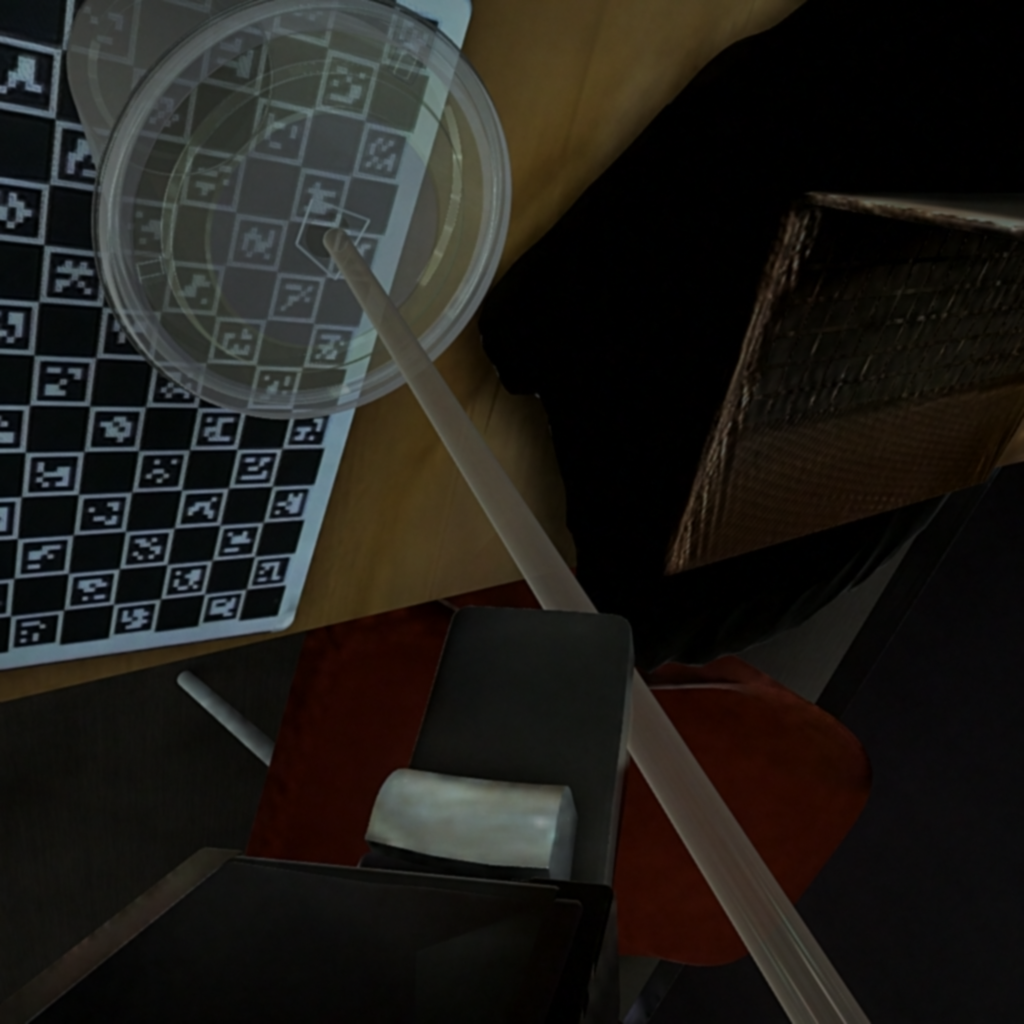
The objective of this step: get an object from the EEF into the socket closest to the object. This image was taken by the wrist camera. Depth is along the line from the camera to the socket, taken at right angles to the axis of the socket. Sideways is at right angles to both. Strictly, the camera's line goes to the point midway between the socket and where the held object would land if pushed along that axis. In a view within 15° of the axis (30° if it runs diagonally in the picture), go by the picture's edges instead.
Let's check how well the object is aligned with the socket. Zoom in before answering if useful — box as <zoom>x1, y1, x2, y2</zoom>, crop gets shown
<zoom>270, 150, 430, 310</zoom>
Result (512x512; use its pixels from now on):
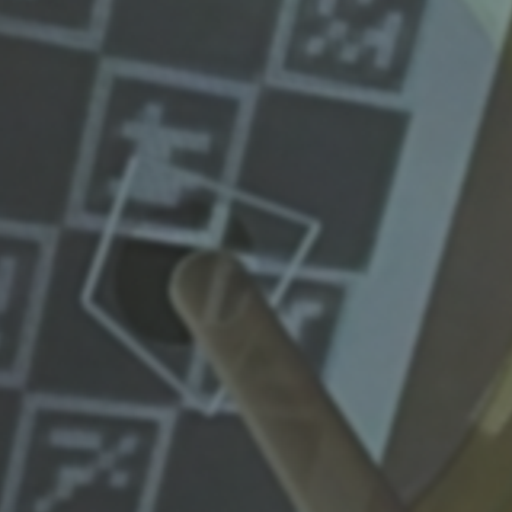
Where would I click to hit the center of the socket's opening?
(207, 285)
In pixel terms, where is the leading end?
(211, 287)
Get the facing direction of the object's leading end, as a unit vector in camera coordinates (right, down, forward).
[-0.37, -0.58, 0.72]
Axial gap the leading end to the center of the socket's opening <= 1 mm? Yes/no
yes
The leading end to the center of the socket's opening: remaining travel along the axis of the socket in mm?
0.7 mm
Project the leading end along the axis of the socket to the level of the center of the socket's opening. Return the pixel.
(207, 283)
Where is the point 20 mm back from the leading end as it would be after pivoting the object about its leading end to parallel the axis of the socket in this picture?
(326, 405)
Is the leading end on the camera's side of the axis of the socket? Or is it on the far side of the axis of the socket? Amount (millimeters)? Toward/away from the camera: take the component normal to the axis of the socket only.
0.1 mm to the camera's side
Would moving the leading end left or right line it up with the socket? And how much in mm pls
0.1 mm left
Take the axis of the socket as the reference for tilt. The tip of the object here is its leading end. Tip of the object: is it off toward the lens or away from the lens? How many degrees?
Away from the lens, 8.4°
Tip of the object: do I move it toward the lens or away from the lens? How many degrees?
Toward the lens, 8.4°
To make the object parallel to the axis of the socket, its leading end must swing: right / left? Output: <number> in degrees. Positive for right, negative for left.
-5.2
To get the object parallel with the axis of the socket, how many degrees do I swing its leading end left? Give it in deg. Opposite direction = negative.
5.2
